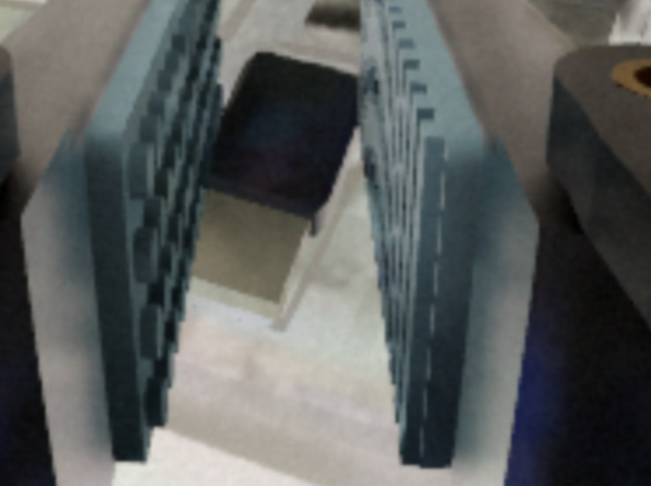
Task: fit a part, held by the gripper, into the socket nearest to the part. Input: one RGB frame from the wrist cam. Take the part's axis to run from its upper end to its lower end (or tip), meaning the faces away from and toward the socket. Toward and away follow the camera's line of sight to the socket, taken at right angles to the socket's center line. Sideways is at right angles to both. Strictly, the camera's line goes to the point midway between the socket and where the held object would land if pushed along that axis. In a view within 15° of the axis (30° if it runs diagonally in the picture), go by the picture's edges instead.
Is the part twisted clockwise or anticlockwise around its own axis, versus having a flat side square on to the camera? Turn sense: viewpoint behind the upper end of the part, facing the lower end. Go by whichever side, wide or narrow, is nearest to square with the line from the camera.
clockwise
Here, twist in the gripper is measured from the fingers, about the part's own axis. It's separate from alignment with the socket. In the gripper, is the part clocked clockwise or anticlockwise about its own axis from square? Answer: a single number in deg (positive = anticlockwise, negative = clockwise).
-18
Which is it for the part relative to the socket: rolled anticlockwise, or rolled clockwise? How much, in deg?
anticlockwise, 6 degrees
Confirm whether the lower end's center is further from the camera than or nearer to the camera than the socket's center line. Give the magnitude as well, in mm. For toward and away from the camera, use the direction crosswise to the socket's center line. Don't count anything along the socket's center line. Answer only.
nearer, 6.0 mm
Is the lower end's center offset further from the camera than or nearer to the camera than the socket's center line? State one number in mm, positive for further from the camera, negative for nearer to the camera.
-6.0
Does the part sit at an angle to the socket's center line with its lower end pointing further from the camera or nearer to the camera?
further
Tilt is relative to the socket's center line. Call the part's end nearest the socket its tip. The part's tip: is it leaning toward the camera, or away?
away
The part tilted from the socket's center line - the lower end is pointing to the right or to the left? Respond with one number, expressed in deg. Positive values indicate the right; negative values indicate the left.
-12
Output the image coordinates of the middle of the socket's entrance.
(265, 183)
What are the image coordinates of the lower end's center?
(270, 195)
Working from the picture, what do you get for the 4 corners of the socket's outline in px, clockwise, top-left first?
(256, 61), (395, 86), (276, 330), (129, 284)
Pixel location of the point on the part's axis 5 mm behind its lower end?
(269, 172)
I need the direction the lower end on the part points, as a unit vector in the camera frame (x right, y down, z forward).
[-0.01, 0.52, 0.85]
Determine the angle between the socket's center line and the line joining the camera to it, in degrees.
39 degrees
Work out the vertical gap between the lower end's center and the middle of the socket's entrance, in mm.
4.9 mm
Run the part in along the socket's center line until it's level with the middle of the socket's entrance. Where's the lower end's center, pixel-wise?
(283, 219)
